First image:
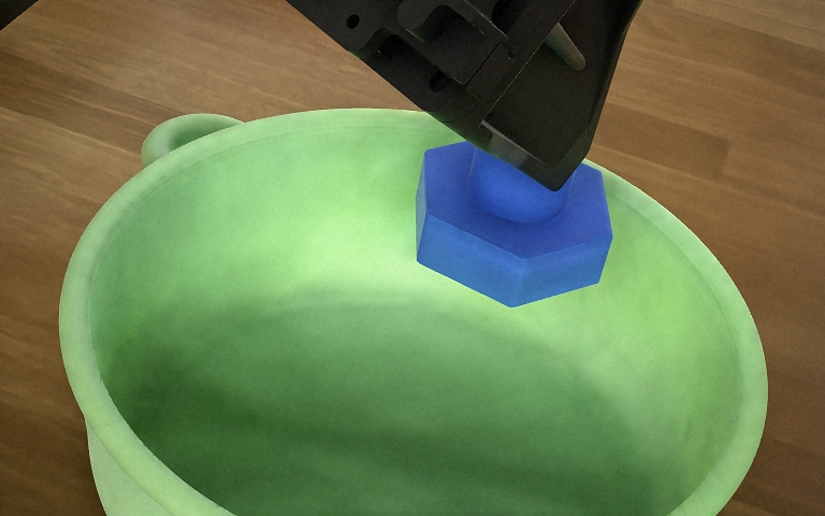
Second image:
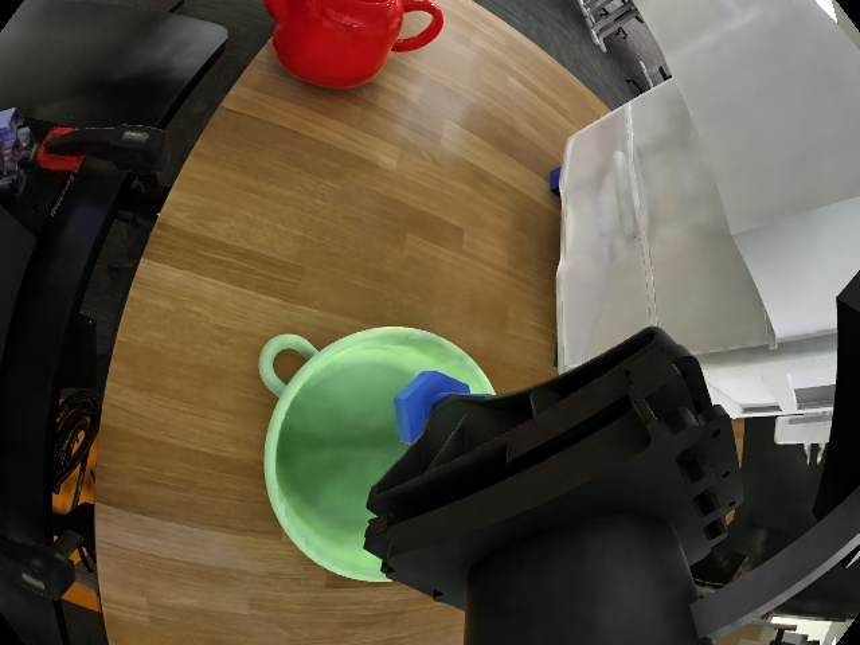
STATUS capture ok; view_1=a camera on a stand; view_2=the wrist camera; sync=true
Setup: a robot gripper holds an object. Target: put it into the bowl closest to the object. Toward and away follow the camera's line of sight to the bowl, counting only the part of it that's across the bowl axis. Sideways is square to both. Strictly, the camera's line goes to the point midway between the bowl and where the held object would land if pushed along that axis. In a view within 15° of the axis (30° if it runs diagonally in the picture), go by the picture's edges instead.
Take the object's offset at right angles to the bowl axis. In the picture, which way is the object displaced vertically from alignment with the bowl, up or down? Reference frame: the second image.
Up

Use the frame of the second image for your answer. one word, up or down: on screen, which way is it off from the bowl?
up

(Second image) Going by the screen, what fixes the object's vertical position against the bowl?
Bring it lower

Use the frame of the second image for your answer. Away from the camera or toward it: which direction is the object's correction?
Toward the camera.

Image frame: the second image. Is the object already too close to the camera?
No

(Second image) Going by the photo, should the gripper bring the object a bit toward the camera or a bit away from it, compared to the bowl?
A bit toward the camera, 7 mm.
